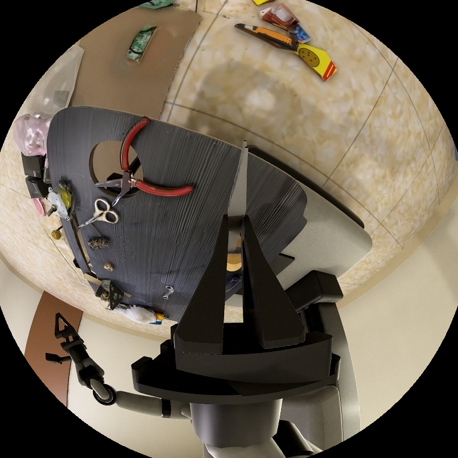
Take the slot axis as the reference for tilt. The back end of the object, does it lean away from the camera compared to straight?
Yes
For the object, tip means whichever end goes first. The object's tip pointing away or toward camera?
toward
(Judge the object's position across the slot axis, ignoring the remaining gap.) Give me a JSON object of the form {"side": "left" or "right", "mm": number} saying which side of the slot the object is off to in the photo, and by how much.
{"side": "left", "mm": 2.8}
